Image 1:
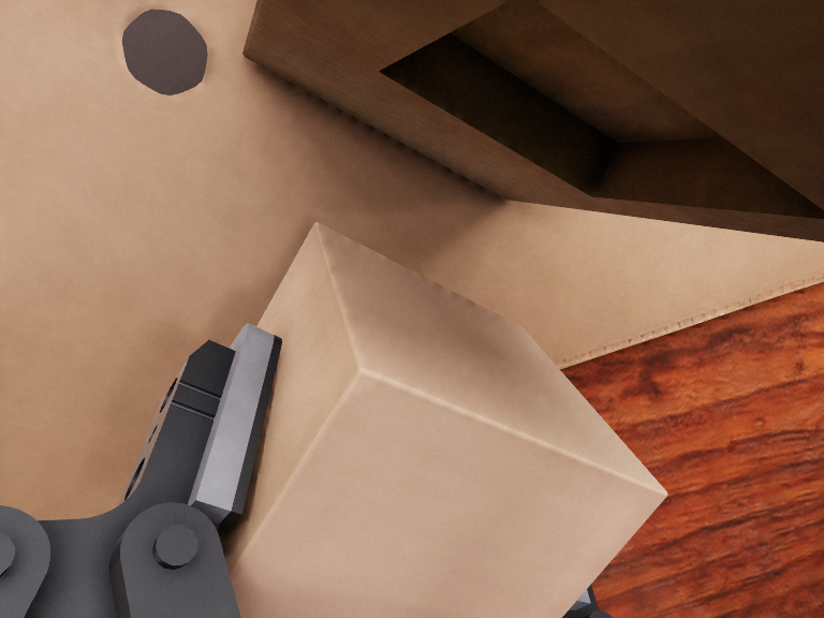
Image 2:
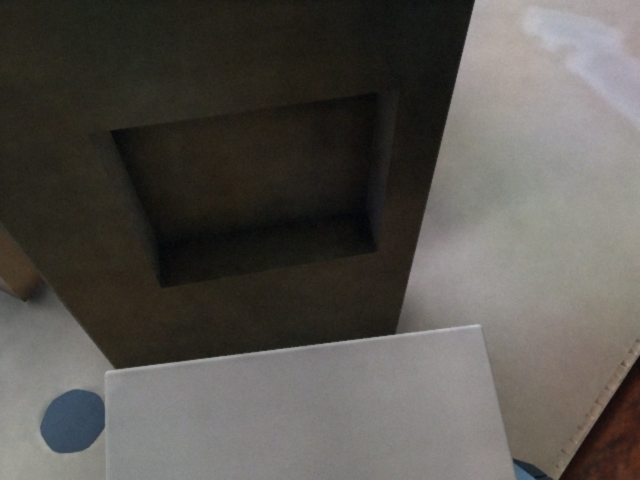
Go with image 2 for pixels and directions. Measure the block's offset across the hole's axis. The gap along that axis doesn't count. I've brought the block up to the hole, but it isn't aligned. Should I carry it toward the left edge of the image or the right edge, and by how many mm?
The left edge, 1 mm
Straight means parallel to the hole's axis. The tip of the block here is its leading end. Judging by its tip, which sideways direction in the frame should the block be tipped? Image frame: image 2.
Left
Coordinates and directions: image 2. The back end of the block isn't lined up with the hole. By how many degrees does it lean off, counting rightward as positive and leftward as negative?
-3°
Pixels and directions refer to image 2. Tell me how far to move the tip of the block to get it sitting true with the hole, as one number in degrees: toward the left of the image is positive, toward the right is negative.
3°
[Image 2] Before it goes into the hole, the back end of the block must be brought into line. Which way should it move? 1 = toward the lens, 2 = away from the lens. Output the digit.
1
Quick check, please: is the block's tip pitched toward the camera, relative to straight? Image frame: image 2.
Yes
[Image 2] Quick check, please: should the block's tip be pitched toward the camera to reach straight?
No
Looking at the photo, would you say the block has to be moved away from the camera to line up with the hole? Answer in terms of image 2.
No
